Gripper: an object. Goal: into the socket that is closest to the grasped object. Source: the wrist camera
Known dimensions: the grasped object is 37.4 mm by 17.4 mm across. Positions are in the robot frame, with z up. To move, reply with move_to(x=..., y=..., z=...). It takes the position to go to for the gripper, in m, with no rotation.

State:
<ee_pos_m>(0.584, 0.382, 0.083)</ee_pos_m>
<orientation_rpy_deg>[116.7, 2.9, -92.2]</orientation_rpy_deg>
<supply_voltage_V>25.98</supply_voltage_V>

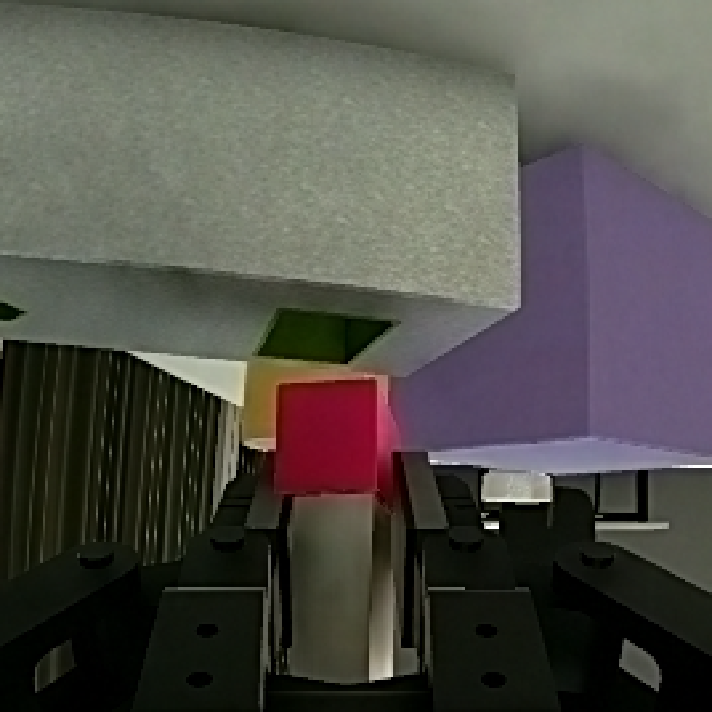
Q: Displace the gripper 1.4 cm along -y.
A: move_to(x=0.584, y=0.368, z=0.083)
